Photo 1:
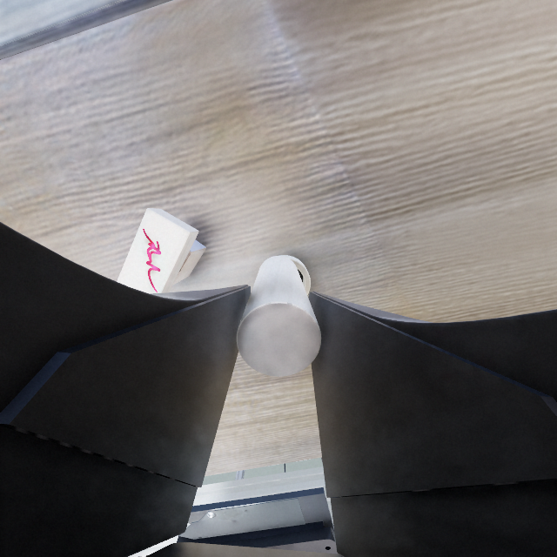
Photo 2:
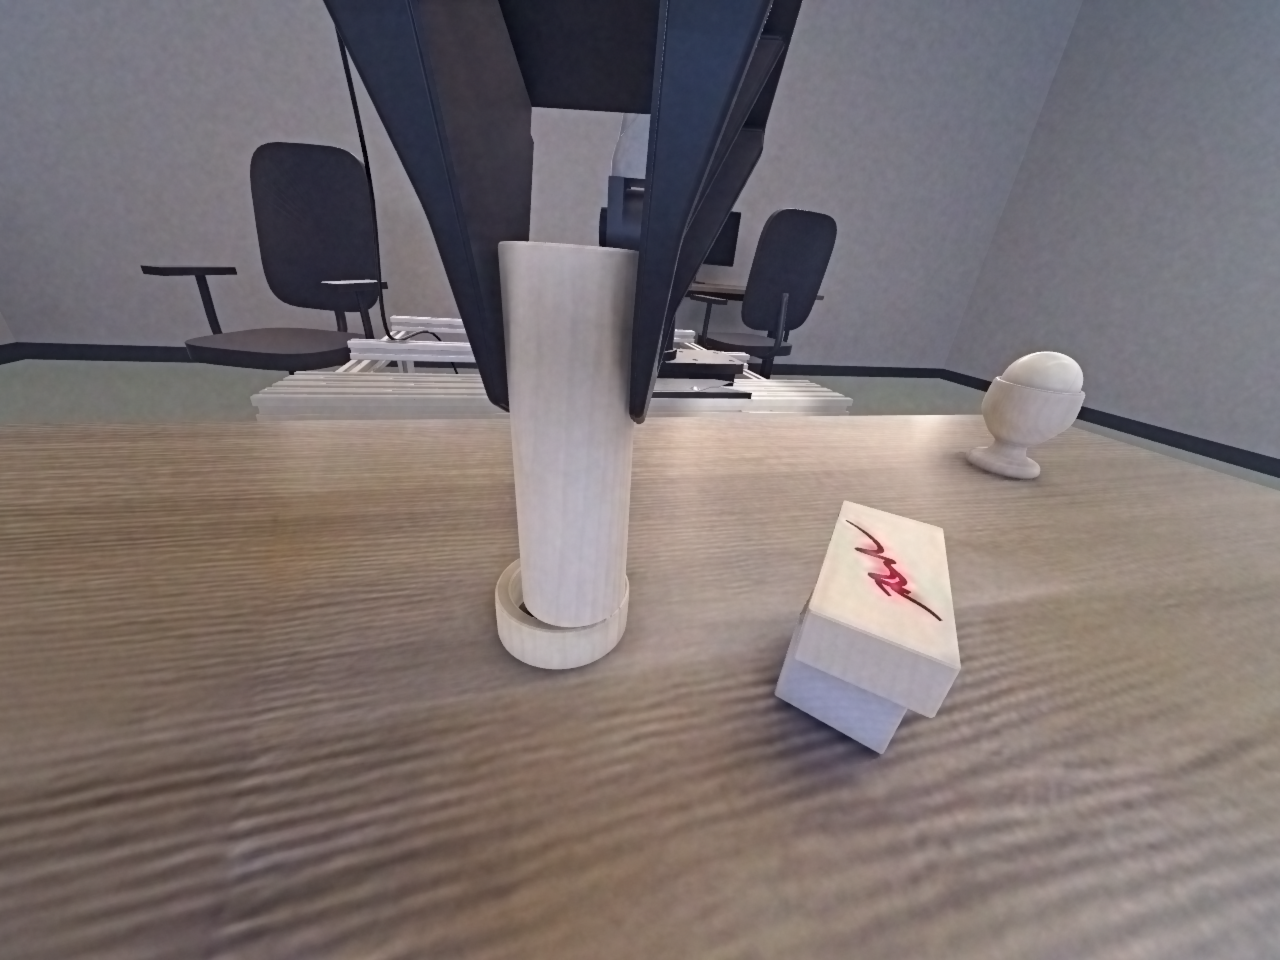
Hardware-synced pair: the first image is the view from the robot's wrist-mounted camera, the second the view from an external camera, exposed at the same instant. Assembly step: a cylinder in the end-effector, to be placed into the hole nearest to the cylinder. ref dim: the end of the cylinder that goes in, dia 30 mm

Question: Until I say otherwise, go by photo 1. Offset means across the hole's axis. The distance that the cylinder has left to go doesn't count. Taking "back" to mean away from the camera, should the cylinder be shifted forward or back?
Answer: back
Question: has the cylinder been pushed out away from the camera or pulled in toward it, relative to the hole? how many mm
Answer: pulled in toward the camera, 8 mm
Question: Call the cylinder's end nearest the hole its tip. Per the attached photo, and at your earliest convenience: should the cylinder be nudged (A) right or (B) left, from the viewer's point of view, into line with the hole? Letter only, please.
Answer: A
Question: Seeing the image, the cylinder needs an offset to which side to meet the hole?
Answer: The right
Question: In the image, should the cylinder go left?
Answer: No
